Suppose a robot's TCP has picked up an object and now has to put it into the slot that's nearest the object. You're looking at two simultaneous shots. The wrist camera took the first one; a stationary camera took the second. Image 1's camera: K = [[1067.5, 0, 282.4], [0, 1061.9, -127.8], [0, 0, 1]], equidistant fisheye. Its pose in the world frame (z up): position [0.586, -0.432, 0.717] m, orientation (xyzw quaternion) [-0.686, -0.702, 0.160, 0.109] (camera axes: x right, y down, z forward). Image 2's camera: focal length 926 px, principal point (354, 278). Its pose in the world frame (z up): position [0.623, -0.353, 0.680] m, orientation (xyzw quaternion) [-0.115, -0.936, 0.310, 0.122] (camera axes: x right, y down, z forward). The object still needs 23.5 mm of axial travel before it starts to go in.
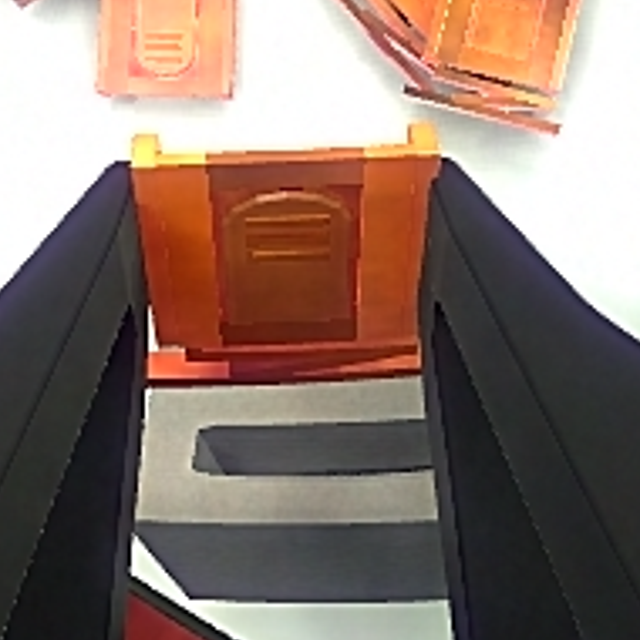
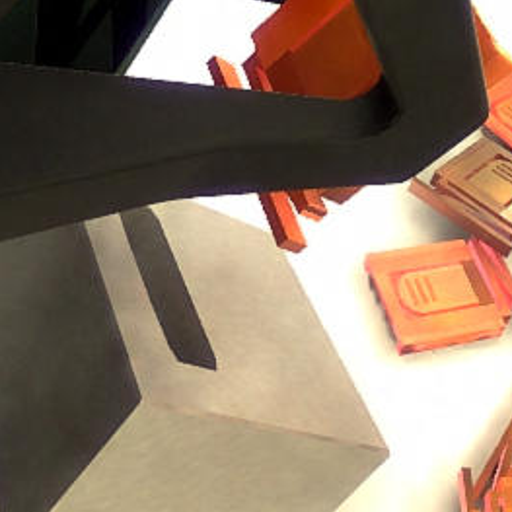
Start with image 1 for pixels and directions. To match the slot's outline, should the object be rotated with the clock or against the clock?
with
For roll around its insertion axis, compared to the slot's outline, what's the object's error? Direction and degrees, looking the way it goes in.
Counterclockwise 8°
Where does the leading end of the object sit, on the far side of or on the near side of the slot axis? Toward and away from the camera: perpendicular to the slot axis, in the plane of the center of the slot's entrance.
Near side
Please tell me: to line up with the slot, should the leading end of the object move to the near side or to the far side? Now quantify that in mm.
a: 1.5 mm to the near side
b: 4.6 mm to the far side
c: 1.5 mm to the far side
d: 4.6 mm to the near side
c
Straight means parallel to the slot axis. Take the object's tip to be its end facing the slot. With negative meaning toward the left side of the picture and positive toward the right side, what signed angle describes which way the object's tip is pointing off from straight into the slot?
-12°
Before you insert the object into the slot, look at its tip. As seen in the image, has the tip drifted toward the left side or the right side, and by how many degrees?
The left side, 12 degrees
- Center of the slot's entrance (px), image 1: (324, 449)
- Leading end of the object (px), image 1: (289, 371)
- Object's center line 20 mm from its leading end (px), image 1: (287, 259)
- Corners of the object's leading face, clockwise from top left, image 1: (148, 361), (427, 348), (431, 375), (146, 388)
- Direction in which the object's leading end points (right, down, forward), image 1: [0.01, 0.89, 0.46]
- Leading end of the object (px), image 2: (249, 154)
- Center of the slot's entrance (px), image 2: (162, 277)
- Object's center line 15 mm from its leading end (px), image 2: (330, 85)
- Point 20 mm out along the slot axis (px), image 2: (242, 176)
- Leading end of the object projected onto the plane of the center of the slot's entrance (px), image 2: (154, 275)
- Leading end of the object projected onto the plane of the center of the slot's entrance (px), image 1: (325, 459)
